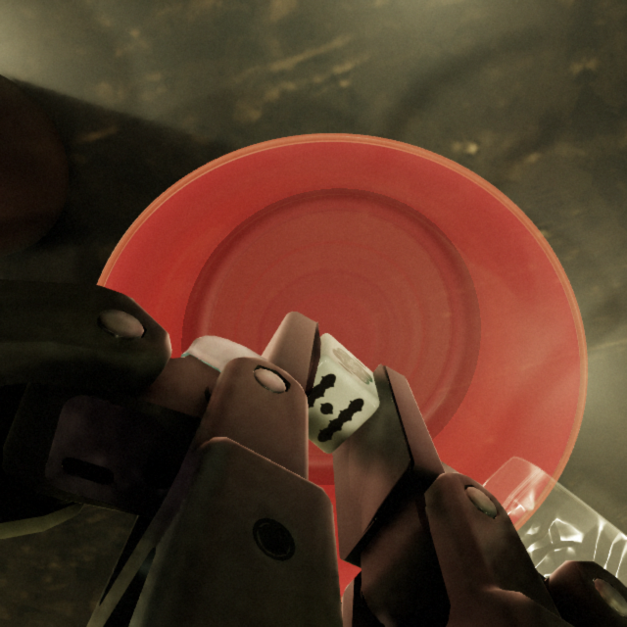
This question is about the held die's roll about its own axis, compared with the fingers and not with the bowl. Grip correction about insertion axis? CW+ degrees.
-11°

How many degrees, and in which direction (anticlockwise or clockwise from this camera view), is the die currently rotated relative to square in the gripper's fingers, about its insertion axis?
11°, clockwise

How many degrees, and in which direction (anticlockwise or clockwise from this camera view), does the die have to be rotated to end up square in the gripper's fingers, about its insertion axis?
11°, anticlockwise

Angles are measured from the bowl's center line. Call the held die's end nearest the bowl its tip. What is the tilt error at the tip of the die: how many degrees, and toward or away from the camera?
2° toward the camera

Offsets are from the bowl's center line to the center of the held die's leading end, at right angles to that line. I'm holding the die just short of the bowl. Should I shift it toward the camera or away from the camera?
I should shift it away from the camera.

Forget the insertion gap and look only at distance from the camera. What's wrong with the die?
Too close to the camera.

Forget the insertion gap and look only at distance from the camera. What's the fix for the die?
Move it away from the camera.
